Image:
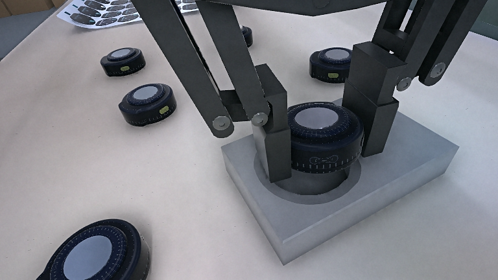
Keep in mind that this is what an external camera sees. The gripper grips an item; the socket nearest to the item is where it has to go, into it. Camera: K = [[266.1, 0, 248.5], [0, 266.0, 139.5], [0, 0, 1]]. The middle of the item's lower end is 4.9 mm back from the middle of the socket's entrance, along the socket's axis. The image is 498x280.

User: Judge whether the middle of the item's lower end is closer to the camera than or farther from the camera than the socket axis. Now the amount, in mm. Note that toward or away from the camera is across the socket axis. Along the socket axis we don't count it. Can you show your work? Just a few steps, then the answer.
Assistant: Lower end at (316,145), socket at (304,159)
Gap along the axis ≈ 4.9 mm
Pushed straight in, it lands at (315,155)
Its miss has a component of 4.6 px farther from the camera
Scale that way ≈ 1.94 px/mm
Offset = 4.6 / 1.94 = 2.4 mm
Final answer: Farther, 2.4 mm
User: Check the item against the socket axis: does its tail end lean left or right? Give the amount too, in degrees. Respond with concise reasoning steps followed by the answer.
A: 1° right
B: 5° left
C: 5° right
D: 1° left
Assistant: Lower end at (316,145)
10 mm back along its center line: (315,121)
If it were straight, that would be at (318,123)
The difference has a component of 2.4 px left
At about 3.08 px/mm, that's 2.4 / 3.08 = 0.8 mm
Its tail end leans asin(0.8 / 10) = 5° that way, so its lower end points right
Final answer: B
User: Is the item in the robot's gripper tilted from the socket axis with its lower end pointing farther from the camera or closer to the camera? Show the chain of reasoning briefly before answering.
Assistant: Lower end at (316,145)
10 mm back along its center line: (315,121)
If it were straight, that would be at (318,123)
The difference has a component of 2.4 px farther from the camera
At about 1.85 px/mm, that's 2.4 / 1.85 = 1.3 mm
Its tail end leans asin(1.3 / 10) = 7° that way, so its lower end points closer to the camera
Final answer: Closer
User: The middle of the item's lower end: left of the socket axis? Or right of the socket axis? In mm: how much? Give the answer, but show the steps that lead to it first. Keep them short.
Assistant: Lower end at (316,145), socket at (304,159)
Gap along the axis ≈ 4.9 mm
Pushed straight in, it lands at (315,155)
Its miss has a component of 10.1 px right
Scale that way ≈ 2.8 px/mm
Offset = 10.1 / 2.8 = 3.6 mm
Final answer: Right, 3.6 mm
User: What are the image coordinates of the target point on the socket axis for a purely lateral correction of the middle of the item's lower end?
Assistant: (305,149)
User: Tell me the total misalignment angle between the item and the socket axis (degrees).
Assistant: 9°
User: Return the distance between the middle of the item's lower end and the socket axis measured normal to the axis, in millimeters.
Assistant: 4.3 mm
